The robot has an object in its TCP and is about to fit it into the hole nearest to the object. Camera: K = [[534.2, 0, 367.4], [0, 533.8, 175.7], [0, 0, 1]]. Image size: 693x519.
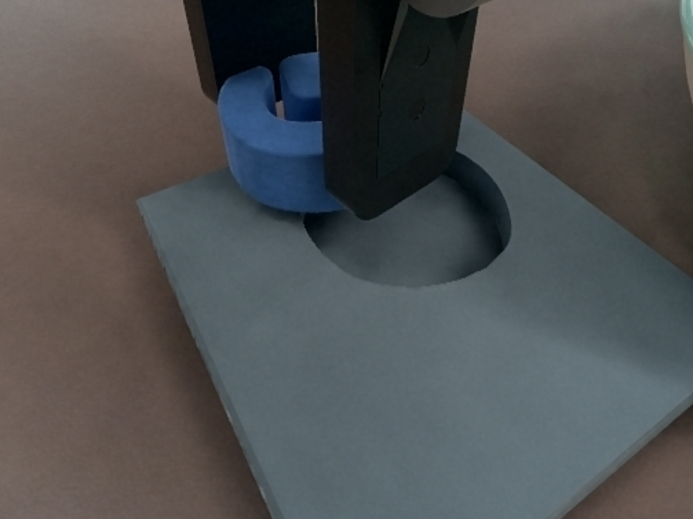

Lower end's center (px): (315, 154)
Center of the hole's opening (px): (402, 204)
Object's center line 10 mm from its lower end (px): (312, 107)
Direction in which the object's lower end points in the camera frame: [-0.01, 0.76, 0.65]
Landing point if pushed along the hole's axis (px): (316, 164)

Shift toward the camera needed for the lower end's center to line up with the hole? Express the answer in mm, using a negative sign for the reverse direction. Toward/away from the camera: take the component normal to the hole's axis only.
10.7

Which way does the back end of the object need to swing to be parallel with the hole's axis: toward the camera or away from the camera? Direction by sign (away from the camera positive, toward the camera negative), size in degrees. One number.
-1
